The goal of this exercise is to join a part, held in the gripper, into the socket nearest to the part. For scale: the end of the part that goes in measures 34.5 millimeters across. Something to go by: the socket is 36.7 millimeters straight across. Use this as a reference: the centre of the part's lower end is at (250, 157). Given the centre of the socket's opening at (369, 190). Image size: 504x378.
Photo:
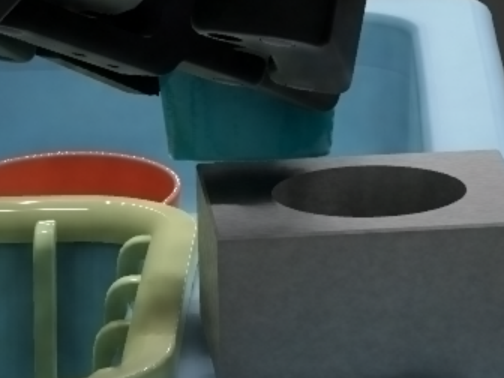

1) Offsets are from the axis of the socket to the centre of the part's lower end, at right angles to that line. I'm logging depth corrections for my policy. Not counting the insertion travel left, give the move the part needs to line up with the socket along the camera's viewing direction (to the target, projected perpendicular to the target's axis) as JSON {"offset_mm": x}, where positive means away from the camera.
{"offset_mm": -7.5}
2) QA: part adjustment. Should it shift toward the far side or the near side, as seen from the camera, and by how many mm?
Near side, 7.5 mm
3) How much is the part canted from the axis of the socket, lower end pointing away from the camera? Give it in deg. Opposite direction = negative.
-12
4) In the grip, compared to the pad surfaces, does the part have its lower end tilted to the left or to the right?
right
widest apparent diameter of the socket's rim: 194 px
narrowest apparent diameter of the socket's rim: 52 px
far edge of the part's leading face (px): (251, 152)
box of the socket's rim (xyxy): [272, 165, 466, 217]
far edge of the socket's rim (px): (367, 165)
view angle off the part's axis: 87 degrees
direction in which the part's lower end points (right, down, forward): [0.03, 1.00, 0.02]
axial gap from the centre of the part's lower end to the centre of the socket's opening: 5.1 mm
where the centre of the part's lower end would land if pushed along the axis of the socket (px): (251, 183)
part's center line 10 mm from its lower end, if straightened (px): (249, 105)
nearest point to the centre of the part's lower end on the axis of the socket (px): (368, 164)
